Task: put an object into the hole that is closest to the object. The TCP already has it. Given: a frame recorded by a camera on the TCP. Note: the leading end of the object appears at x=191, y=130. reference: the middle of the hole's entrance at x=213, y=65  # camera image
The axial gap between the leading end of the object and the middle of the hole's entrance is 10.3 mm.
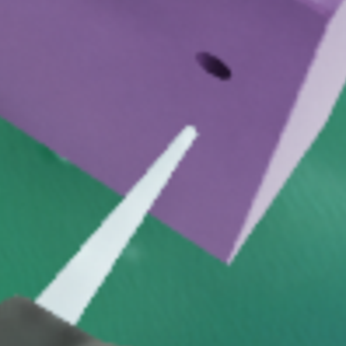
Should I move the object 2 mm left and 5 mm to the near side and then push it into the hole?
No. That move goes the wrong way. Tilt the object's tail end 10° to the far side, pivoting on its leading end. Shift the object 2 mm left and 5 mm to the far side. Then push it straight in.

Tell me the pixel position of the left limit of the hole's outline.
x=195, y=53

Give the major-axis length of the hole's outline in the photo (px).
43 px

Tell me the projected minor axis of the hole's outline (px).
17 px

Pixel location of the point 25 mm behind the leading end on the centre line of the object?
x=74, y=287

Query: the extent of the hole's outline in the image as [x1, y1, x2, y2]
[195, 51, 231, 79]

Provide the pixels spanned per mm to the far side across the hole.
3.3

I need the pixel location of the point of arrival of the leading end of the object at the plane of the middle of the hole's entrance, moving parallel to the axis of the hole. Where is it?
x=238, y=64
